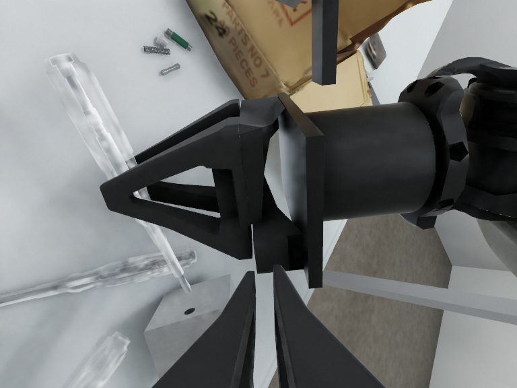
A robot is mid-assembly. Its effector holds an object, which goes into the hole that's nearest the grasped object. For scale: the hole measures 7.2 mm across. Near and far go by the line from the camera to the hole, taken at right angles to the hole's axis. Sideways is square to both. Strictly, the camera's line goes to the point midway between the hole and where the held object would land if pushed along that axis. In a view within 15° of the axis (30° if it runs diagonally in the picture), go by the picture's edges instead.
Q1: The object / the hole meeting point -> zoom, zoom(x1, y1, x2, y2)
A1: zoom(140, 250, 240, 350)
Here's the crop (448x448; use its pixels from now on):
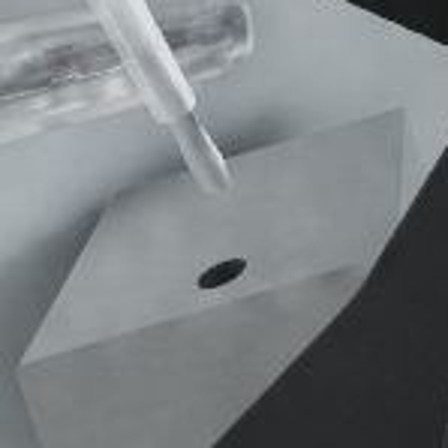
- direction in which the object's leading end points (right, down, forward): [0.27, 0.85, 0.45]
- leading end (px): (219, 189)
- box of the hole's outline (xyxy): [196, 258, 246, 289]

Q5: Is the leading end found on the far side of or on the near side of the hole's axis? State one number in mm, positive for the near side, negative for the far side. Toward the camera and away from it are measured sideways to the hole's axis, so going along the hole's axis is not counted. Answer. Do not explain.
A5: -5.6

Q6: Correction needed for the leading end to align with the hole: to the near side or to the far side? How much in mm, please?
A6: 5.6 mm to the near side
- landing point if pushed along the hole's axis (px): (239, 248)

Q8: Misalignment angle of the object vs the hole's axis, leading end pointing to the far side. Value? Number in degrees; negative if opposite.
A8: 18

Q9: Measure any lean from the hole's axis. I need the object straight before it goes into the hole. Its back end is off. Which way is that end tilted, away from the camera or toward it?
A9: Toward the camera.
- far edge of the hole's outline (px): (218, 263)
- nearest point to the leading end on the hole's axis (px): (201, 212)

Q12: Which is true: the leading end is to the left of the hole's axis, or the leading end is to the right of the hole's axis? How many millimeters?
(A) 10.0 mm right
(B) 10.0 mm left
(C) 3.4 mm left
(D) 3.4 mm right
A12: D

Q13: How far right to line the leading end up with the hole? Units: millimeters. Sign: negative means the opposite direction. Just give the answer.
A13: -3.4

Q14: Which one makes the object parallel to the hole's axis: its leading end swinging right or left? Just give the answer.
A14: left
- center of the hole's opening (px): (221, 273)
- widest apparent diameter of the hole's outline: 54 px
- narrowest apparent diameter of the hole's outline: 22 px
